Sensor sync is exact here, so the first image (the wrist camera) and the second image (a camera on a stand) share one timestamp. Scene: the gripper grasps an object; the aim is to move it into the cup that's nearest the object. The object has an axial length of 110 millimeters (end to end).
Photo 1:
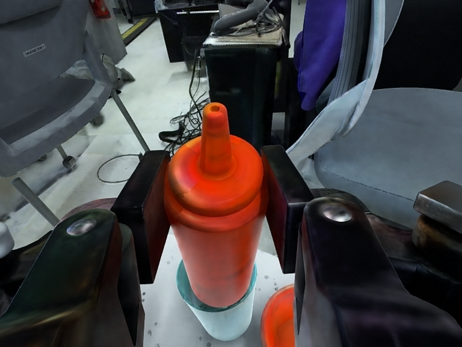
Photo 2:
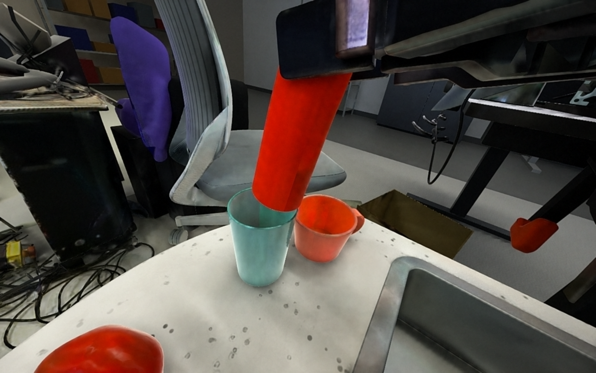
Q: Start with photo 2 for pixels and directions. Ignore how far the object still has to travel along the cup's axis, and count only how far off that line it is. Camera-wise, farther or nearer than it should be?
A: Nearer

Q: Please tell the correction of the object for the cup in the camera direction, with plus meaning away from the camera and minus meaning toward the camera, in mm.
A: +2 mm

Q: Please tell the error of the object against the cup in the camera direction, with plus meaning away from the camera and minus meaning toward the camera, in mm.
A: -2 mm

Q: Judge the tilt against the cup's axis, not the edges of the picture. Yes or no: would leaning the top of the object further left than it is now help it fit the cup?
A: yes

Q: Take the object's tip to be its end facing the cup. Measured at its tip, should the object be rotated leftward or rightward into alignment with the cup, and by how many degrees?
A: Rightward, 15°

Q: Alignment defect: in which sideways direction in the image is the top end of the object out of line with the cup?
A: Right

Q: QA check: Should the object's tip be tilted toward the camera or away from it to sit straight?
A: The tip should be tilted 2° toward the camera.

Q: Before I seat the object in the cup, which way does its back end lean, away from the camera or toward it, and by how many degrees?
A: Toward the camera, by 2 degrees.

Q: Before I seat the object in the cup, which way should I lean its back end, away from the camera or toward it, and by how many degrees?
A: Away from the camera, by 2 degrees.

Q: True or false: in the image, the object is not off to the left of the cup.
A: True

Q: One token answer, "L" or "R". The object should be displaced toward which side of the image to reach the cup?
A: L

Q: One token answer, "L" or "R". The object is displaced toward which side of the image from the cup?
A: R
